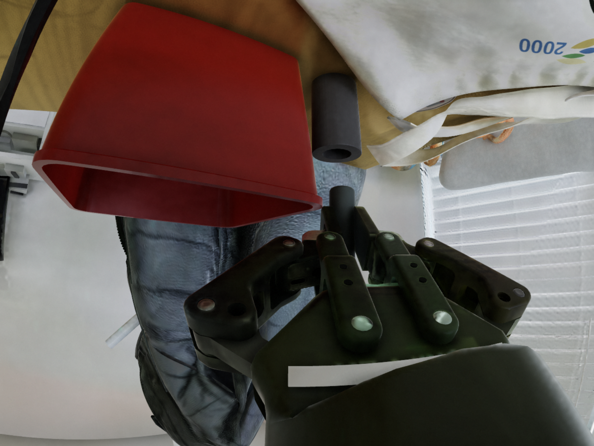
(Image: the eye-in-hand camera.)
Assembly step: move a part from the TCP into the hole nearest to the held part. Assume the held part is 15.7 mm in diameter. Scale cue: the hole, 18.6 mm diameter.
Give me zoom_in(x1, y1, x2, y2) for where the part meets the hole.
zoom_in(290, 140, 420, 270)
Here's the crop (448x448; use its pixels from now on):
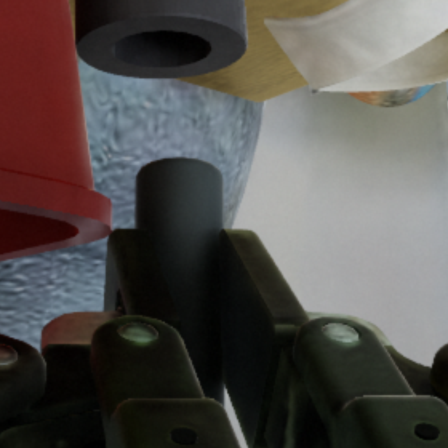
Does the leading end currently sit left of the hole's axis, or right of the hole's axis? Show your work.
Leading end at (179, 170), hole at (161, 49)
Gap along the axis ≈ 23.5 mm
Pushed straight in, it lands at (175, 49)
Its miss has a component of 14.0 px right
Scale that way ≈ 5.32 px/mm
Offset = 14.0 / 5.32 = 2.6 mm
=> Right
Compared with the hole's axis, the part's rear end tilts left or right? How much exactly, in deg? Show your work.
Leading end at (179, 170)
20 mm back along its center line: (179, 276)
If it were straight, that would be at (181, 279)
The difference has a component of 1.7 px left
At about 5.65 px/mm, that's 1.7 / 5.65 = 0.3 mm
Its rear end leans asin(0.3 / 20) = 1° that way, so its leading end points right
=> 1° left
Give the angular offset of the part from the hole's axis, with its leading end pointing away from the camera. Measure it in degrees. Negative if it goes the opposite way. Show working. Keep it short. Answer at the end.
Leading end at (179, 170)
20 mm back along its center line: (179, 276)
If it were straight, that would be at (181, 279)
The difference has a component of 1.8 px toward the camera
At about 0.85 px/mm, that's 1.8 / 0.85 = 2.1 mm
Its rear end leans asin(2.1 / 20) = 6° that way, so its leading end points away from the camera
=> 6
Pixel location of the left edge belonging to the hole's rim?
(111, 51)
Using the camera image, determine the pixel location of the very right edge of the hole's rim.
(212, 48)
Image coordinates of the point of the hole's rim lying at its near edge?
(160, 30)
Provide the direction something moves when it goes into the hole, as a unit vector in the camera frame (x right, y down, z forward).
[0.01, -0.99, 0.14]
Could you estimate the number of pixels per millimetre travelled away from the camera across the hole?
2.0
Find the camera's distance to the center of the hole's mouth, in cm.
18.7 cm
